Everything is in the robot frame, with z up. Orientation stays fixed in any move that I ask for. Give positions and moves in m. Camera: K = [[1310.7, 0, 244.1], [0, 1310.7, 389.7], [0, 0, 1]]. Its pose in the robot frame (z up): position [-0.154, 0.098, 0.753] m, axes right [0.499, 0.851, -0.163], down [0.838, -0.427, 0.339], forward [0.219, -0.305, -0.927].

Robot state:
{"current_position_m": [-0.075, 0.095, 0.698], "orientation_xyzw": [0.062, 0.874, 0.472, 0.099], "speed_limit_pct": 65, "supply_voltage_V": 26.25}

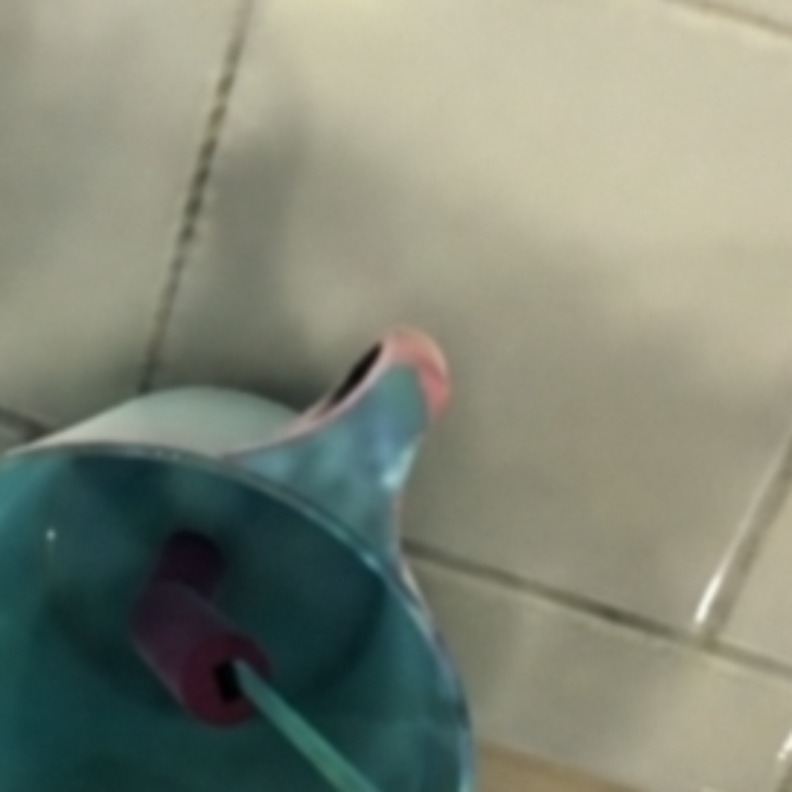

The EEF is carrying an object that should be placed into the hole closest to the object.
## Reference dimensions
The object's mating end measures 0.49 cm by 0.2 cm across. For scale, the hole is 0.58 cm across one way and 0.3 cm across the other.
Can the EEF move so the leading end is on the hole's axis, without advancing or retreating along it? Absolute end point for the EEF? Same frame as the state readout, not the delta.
[-0.074, 0.093, 0.699]
